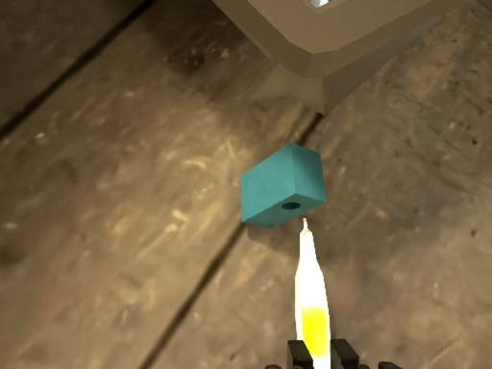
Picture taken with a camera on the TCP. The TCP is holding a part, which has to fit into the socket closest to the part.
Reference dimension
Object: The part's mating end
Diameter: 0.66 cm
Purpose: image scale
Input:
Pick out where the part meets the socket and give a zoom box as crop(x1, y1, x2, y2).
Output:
crop(260, 170, 360, 270)
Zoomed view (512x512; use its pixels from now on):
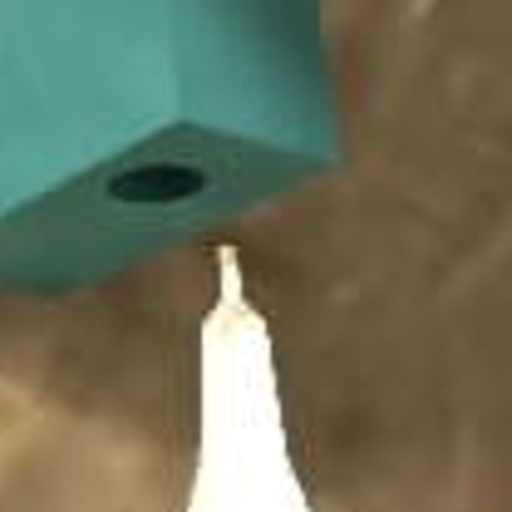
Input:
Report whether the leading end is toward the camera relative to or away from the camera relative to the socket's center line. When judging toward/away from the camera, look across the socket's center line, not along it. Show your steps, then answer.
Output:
Leading end at (227, 248), socket at (156, 184)
Gap along the axis ≈ 5.6 mm
Pushed straight in, it lands at (222, 195)
Its miss has a component of 16.2 px away from the camera
Scale that way ≈ 3.86 px/mm
Offset = 16.2 / 3.86 = 4.2 mm
Final answer: away
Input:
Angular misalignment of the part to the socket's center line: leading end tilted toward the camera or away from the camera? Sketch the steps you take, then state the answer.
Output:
If it were straight, the part would be seen about 69° from end-on
It's seen about 75° from end-on
Its rear end leans 75 - 69 = 6° away from the camera, so its leading end points toward the camera
Final answer: toward
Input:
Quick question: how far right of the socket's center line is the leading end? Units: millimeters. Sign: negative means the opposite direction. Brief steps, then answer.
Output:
Leading end at (227, 248), socket at (156, 184)
Gap along the axis ≈ 5.6 mm
Pushed straight in, it lands at (222, 195)
Its miss has a component of 64.8 px right
Scale that way ≈ 10.18 px/mm
Offset = 64.8 / 10.18 = 6.4 mm
Final answer: 6.4
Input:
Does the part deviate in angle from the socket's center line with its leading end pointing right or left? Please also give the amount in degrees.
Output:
right, 1 deg
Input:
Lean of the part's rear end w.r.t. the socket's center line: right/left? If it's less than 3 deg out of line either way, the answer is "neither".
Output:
neither
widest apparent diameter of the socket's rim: 99 px
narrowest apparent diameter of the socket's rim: 38 px
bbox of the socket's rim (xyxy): [107, 164, 205, 203]
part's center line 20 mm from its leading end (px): (243, 451)
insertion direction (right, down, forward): [-0.03, -0.90, 0.44]
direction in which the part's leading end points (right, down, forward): [-0.03, -0.94, 0.33]
